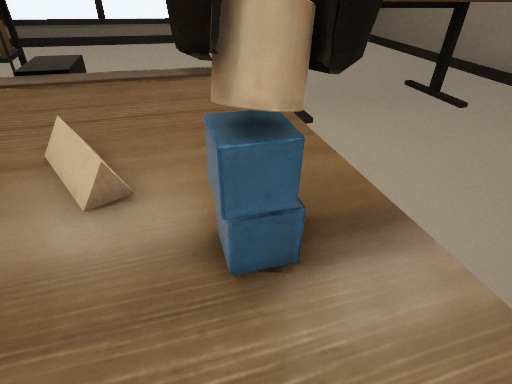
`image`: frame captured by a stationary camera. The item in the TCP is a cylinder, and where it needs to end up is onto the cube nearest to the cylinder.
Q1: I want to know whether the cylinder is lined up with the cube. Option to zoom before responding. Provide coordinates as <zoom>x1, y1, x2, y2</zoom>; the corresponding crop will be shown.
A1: <zoom>200, 0, 430, 230</zoom>
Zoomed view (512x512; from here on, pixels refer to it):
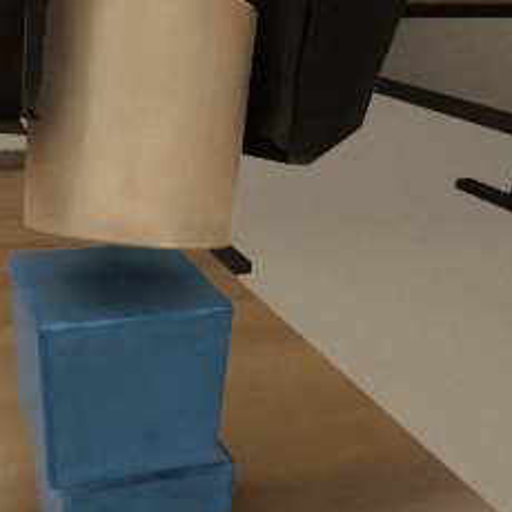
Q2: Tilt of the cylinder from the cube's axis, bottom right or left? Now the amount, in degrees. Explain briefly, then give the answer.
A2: Bottom at x=127, y=236
20 mm back along its center line: x=139, y=81
If it were straight, that would be at x=131, y=82
The difference has a component of 8.4 px right
At about 7.68 px/mm, that's 8.4 / 7.68 = 1.1 mm
Its upper end leans asin(1.1 / 20) = 3° that way, so its bottom points left
Answer: left, 3 degrees
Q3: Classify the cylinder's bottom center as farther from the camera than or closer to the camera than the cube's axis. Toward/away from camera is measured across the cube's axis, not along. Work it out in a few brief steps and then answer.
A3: Bottom at x=127, y=236, cube at x=114, y=277
Gap along the axis ≈ 7.7 mm
Pushed straight on, it lands at x=125, y=286
Its miss has a component of 8.9 px closer to the camera
Scale that way ≈ 2.62 px/mm
Offset = 8.9 / 2.62 = 3.4 mm
Answer: closer
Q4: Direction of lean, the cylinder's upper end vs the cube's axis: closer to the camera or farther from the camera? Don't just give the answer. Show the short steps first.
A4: If it were straight, the cylinder would be seen about 71° from end-on
It's seen about 85° from end-on
Its upper end leans 85 - 71 = 14° farther from the camera, so its bottom points closer to the camera
Answer: farther
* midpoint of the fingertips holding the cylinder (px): x=133, y=159
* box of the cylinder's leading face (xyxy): [24, 224, 229, 250]
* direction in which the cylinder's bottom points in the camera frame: [-0.08, 0.94, 0.34]
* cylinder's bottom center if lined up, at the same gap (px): x=115, y=227
